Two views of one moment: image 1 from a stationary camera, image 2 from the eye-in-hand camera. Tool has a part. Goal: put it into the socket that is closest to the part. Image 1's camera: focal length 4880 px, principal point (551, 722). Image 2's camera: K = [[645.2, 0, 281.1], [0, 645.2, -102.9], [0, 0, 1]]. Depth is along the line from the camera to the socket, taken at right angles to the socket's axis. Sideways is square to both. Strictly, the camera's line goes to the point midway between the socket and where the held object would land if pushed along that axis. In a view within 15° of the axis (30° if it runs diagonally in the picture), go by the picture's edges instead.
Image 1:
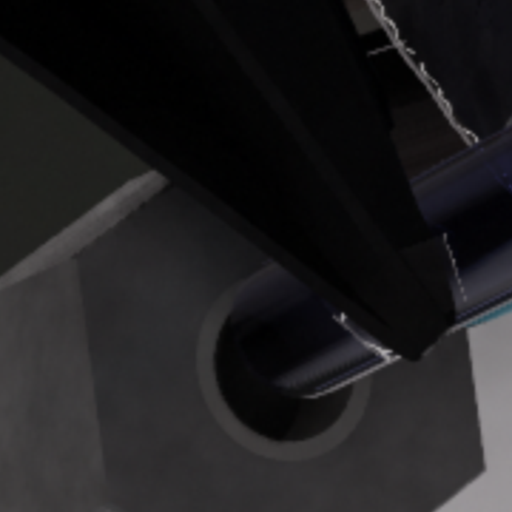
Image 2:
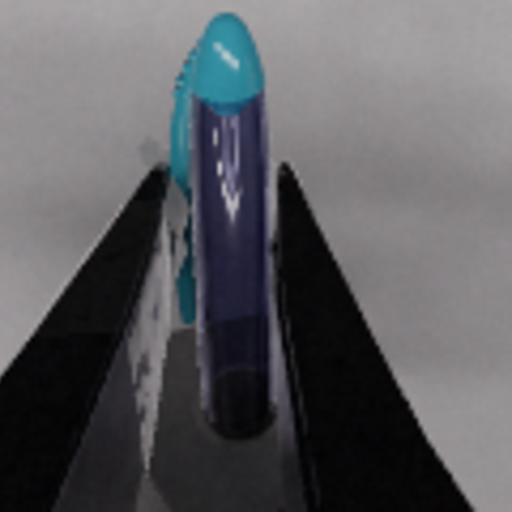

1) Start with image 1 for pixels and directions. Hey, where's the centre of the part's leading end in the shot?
(296, 327)
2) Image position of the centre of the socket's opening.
(285, 365)
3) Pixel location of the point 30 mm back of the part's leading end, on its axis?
(453, 243)
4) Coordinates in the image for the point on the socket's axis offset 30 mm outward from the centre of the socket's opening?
(444, 307)
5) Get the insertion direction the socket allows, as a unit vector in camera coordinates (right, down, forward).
[-0.46, 0.09, 0.88]
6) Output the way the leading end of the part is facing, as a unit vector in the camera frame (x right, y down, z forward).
[-0.45, 0.14, 0.88]
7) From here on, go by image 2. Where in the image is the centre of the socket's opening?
(241, 402)
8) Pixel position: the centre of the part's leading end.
(238, 396)
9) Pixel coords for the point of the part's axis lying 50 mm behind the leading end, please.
(230, 122)
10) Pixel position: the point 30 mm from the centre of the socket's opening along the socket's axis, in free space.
(239, 243)
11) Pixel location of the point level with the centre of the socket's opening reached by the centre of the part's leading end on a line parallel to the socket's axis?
(239, 417)
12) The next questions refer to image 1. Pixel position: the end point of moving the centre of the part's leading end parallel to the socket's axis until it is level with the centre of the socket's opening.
(276, 335)
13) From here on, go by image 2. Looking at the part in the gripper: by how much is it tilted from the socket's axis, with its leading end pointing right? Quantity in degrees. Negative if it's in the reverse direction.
+1
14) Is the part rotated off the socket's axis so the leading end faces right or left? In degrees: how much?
right, 1 degree
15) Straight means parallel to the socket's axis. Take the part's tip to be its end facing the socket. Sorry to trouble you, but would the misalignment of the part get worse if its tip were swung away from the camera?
Yes
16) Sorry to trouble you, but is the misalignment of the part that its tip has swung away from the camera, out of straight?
Yes
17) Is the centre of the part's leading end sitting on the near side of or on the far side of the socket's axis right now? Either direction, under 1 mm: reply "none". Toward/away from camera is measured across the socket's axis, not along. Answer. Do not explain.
near side
